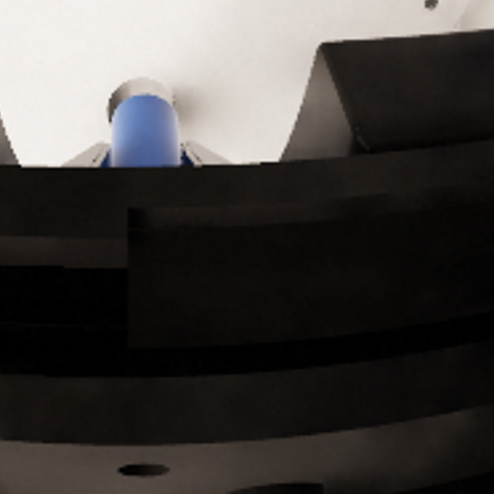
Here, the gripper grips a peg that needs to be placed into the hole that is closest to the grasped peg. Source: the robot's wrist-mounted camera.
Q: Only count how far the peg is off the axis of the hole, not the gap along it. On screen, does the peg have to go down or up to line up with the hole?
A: Up

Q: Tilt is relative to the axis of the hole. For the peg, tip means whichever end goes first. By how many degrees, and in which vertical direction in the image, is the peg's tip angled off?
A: 15° up

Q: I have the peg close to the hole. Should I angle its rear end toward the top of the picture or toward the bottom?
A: Top

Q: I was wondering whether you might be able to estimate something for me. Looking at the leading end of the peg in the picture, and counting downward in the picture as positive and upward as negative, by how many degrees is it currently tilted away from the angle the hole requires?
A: -15°
